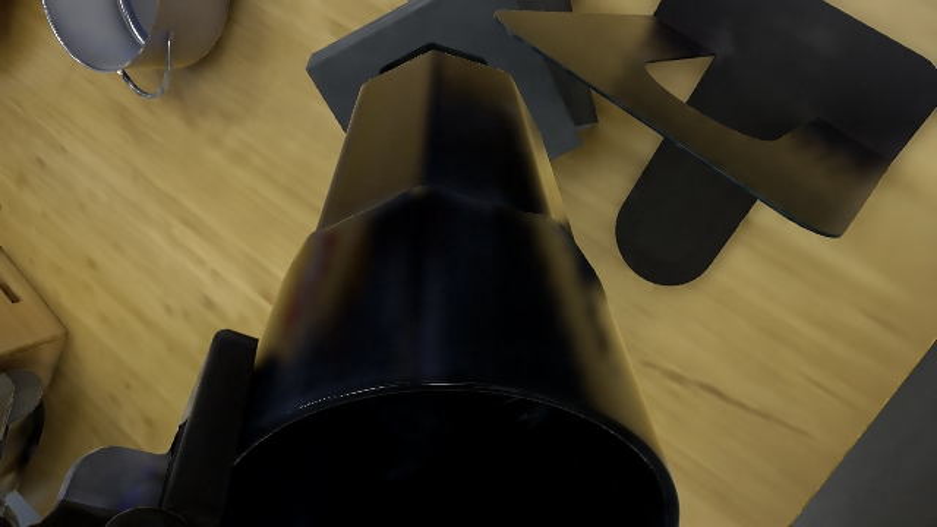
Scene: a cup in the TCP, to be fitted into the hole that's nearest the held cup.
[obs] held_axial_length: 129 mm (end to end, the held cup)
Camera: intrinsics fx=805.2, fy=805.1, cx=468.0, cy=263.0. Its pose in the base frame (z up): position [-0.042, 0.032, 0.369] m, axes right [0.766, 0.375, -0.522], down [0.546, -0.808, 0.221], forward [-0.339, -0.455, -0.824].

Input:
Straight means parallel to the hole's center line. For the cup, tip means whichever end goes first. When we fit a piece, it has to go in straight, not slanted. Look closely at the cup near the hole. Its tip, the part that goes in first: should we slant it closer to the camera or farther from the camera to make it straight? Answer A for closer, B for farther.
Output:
B
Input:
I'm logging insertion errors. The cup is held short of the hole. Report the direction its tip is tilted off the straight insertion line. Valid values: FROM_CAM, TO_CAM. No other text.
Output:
TO_CAM
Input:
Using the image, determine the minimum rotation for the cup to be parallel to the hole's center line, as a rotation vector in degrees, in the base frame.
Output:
[-8, -2, 6]
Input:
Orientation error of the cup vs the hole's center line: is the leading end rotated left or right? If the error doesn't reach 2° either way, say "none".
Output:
Right
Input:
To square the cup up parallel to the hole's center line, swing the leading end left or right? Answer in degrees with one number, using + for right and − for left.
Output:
-3
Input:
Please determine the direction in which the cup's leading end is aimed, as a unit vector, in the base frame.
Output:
[-0.62, 0.14, -0.77]
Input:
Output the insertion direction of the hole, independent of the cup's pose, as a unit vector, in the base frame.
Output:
[-0.61, -0.02, -0.79]
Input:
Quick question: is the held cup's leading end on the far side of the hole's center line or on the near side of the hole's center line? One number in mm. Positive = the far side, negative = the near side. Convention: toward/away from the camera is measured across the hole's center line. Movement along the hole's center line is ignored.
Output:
-27.5
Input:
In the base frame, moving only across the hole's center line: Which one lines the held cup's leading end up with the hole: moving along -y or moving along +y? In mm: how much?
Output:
25.2 mm -y
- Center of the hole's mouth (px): (437, 113)
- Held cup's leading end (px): (442, 140)
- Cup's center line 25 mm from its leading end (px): (442, 188)
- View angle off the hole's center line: 19°
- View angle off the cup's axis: 30°
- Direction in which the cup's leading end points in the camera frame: [-0.02, -0.63, 0.78]
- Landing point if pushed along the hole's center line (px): (433, 47)
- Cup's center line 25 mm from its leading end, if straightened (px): (445, 174)
